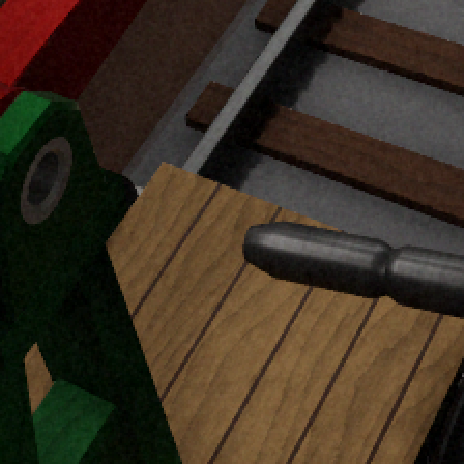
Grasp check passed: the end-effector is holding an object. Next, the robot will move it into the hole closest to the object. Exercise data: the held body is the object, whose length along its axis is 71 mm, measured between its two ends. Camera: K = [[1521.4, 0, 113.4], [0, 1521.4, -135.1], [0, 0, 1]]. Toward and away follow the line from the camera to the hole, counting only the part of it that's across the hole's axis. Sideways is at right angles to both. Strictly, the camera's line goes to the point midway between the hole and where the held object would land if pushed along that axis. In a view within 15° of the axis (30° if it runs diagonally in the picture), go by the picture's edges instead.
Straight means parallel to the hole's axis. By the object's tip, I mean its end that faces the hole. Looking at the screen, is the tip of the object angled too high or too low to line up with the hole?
Too low
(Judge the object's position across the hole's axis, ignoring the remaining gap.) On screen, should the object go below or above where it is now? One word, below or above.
below
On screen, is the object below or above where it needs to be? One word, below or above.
above
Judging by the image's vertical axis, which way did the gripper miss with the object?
Up
